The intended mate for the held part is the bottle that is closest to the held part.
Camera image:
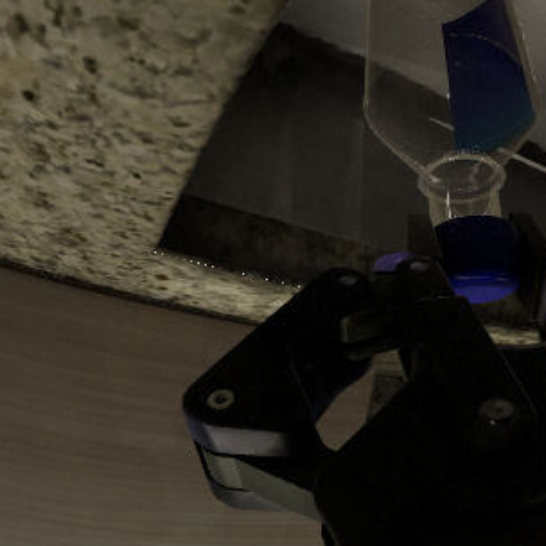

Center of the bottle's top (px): [466, 231]
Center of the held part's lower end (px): [471, 235]
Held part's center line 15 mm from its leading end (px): [475, 277]
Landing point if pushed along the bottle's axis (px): [470, 224]
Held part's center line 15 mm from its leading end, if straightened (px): [475, 277]

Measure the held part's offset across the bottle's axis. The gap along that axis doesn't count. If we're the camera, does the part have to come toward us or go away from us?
away from us

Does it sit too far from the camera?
No.

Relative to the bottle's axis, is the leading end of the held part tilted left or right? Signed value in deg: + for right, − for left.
0
